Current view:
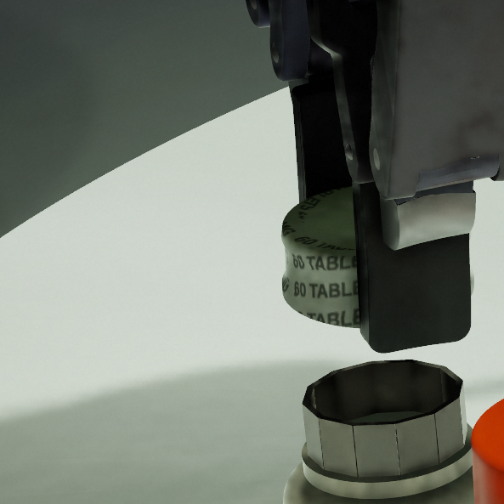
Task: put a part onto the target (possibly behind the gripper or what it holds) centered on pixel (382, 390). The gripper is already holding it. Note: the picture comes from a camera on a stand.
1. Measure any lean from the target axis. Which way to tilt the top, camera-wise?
Away from the camera.

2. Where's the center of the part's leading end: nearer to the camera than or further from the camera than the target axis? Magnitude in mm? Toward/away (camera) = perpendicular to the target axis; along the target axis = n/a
1.8 mm further

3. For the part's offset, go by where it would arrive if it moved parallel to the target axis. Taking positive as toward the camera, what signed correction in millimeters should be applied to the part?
+1.8 mm

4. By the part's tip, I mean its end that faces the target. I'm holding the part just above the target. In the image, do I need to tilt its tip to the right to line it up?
Yes

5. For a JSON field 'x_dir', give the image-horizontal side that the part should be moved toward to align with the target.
left

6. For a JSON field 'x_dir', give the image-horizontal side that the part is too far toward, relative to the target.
right

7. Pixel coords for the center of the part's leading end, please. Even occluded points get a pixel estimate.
[378, 286]

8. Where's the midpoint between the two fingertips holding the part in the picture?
[382, 299]

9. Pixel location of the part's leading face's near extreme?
[382, 328]

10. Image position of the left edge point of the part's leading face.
[282, 291]

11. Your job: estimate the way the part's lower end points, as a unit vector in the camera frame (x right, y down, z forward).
[0.04, 0.89, 0.46]

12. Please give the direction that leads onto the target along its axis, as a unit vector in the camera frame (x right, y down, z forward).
[0.12, 0.91, 0.40]

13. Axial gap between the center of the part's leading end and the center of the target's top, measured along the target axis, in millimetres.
22.5 mm

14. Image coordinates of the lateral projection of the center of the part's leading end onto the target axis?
[370, 291]

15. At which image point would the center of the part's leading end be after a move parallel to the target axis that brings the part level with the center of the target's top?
[389, 386]
